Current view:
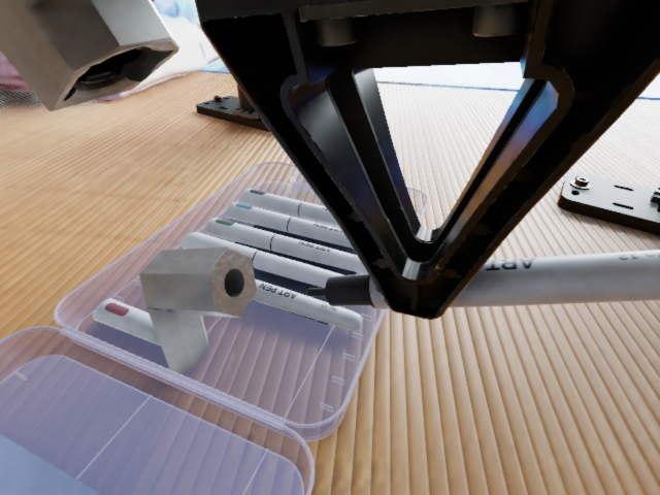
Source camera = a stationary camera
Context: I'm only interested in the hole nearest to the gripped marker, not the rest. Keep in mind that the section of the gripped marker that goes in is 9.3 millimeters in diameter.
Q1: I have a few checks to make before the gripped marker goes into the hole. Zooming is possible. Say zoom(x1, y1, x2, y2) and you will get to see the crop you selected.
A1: zoom(150, 170, 400, 420)
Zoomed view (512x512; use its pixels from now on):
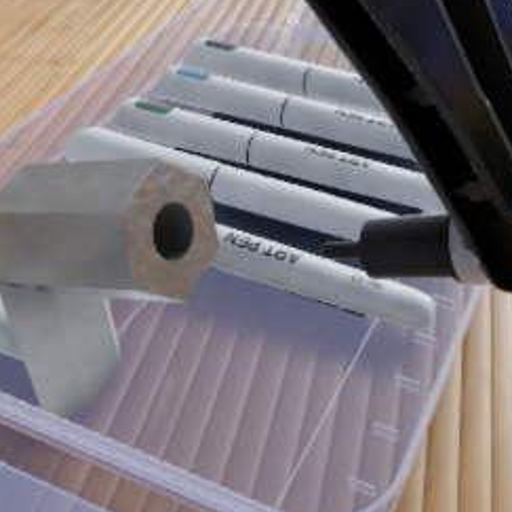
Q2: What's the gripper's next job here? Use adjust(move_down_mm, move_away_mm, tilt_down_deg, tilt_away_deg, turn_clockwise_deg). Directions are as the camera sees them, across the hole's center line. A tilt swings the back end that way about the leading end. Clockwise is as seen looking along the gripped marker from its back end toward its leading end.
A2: adjust(-2.8, 1.0, 4, 3, 0)
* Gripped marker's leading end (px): (322, 251)
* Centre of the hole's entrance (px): (173, 231)
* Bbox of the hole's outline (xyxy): [152, 202, 193, 260]
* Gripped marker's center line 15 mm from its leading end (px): (406, 246)
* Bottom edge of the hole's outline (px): (172, 261)
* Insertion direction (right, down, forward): [-0.88, 0.04, 0.47]
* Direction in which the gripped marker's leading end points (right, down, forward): [-0.86, 0.11, 0.51]
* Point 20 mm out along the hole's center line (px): (265, 232)
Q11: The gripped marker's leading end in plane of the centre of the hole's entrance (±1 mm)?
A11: No
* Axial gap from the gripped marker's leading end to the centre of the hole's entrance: 31.8 mm
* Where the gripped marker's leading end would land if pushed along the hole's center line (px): (169, 247)
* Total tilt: 5 degrees
